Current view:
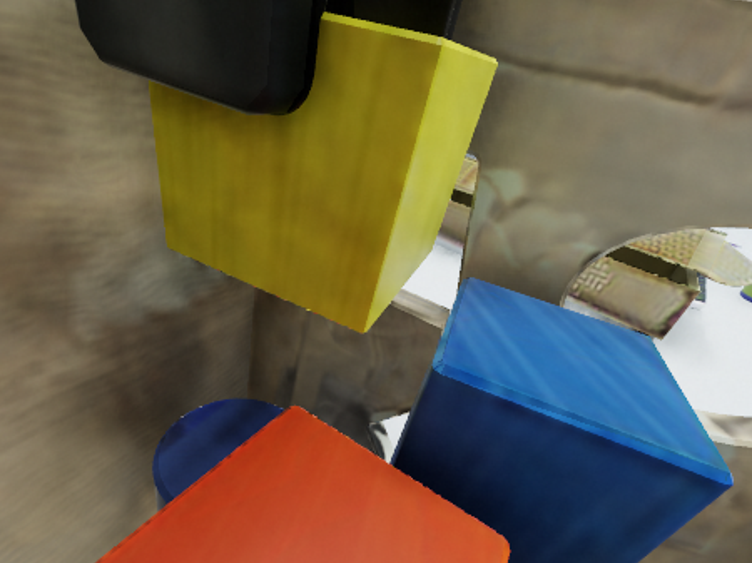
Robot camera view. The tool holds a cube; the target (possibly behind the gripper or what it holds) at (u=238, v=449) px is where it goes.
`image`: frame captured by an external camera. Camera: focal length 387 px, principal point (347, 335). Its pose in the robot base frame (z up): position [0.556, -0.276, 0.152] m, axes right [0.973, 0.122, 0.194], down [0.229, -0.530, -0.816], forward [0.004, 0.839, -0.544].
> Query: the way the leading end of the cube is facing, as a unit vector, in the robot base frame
[0.00, 0.07, -1.00]

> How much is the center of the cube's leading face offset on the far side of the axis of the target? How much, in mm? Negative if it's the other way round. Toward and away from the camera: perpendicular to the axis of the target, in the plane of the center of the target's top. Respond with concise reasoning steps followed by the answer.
Leading end at (315, 251), target at (238, 449)
Gap along the axis ≈ 38.2 mm
Pushed straight on, it lands at (287, 426)
Its miss has a component of 26.1 px away from the camera
Scale that way ≈ 4.02 px/mm
Offset = 26.1 / 4.02 = 6.5 mm
Answer: 6.5

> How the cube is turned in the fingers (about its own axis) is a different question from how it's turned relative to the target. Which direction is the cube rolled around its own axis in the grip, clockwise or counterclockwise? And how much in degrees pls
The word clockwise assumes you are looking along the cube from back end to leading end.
4° counterclockwise

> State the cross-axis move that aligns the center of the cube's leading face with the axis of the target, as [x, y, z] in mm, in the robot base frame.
[-7.3, -8.2, 0.0]

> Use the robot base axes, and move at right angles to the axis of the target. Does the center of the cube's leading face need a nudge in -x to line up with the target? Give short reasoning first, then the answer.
Move right ≈ -8.8 mm, along [0.98, 0.21, 0.00]
Move away from the camera ≈ -6.5 mm, along [-0.21, 0.98, 0.00]
x: -8.8 × 0.98 + -6.5 × -0.21 = -7.3 mm
Answer: yes

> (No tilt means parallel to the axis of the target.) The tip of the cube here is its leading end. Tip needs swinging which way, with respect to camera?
Toward the camera.

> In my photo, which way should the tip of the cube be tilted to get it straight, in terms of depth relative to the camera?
Toward the camera

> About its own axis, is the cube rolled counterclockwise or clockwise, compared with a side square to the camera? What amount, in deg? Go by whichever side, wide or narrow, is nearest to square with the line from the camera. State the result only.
26° clockwise

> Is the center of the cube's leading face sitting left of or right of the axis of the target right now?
right

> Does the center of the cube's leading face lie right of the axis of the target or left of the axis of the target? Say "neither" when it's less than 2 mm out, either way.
right
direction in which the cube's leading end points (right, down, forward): [-0.18, 0.78, 0.60]
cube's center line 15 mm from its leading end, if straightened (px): (332, 143)
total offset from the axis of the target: 11.0 mm
